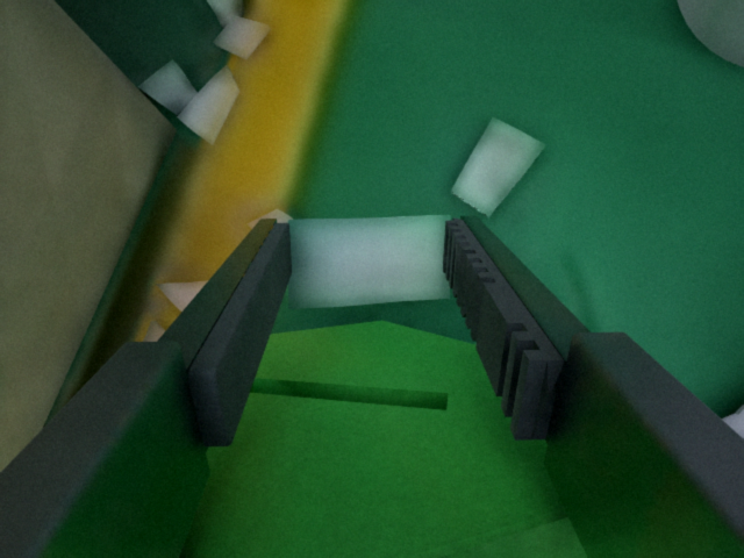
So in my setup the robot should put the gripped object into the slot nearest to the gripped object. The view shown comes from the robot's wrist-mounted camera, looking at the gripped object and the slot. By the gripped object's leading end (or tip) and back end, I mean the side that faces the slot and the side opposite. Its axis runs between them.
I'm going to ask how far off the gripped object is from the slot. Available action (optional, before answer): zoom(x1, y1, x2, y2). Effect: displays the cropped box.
zoom(160, 70, 510, 420)
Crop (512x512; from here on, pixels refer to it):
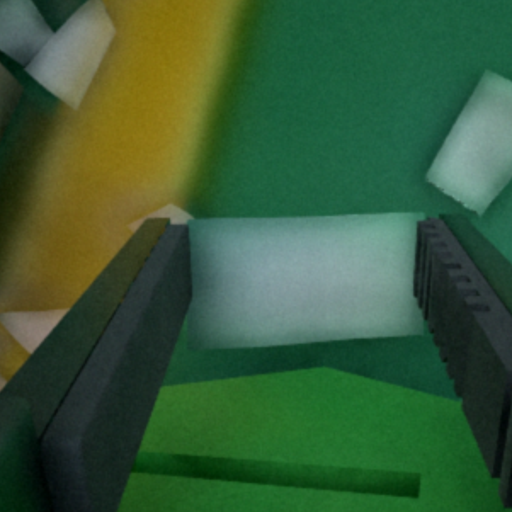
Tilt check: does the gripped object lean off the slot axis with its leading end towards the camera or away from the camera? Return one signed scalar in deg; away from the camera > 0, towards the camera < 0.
-1.4
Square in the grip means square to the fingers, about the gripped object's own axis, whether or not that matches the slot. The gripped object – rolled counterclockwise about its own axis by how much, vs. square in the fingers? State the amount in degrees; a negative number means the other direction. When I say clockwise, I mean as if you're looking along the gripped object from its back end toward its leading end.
1.5
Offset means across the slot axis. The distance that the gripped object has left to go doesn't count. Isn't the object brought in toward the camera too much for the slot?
No
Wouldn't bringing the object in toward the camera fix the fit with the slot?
Yes
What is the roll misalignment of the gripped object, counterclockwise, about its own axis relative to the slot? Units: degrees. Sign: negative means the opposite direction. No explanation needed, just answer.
14.5
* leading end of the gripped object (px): (305, 343)
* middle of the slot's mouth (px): (264, 472)
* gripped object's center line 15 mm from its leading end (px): (303, 251)
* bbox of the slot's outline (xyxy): [112, 450, 420, 498]
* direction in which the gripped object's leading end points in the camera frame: [0.03, 0.98, 0.20]
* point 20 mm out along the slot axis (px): (259, 329)
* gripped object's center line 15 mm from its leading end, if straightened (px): (304, 252)
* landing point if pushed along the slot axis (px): (307, 412)
